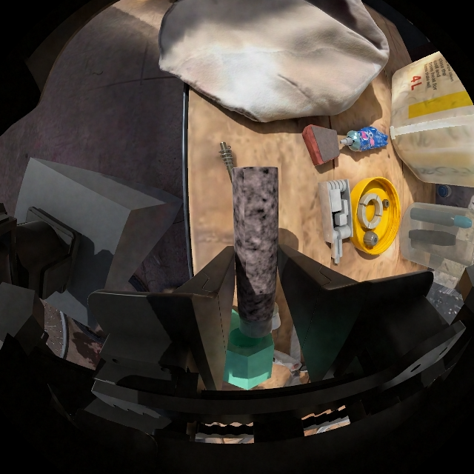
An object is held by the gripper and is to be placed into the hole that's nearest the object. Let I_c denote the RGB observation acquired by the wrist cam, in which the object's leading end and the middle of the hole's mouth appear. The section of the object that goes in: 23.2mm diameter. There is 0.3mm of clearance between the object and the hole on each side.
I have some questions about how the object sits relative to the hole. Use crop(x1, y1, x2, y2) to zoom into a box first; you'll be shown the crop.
crop(190, 230, 360, 400)
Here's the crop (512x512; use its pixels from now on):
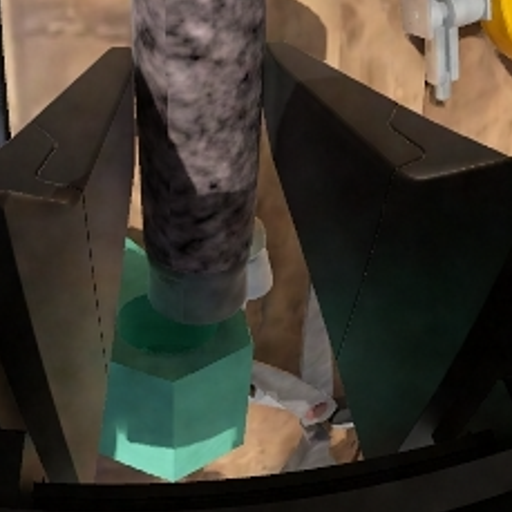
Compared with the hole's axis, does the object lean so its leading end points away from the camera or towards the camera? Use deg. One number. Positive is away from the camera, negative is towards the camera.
6
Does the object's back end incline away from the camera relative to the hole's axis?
no
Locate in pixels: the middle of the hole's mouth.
(167, 320)
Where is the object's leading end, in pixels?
(197, 292)
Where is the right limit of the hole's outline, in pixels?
(219, 319)
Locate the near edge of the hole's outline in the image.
(165, 354)
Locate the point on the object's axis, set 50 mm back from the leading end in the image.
(198, 91)
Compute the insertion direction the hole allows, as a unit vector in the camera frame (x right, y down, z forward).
[0.03, 0.98, 0.20]
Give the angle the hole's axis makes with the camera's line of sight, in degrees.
50 deg
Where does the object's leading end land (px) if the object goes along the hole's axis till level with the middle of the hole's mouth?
(196, 320)
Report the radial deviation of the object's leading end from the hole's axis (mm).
6.8 mm
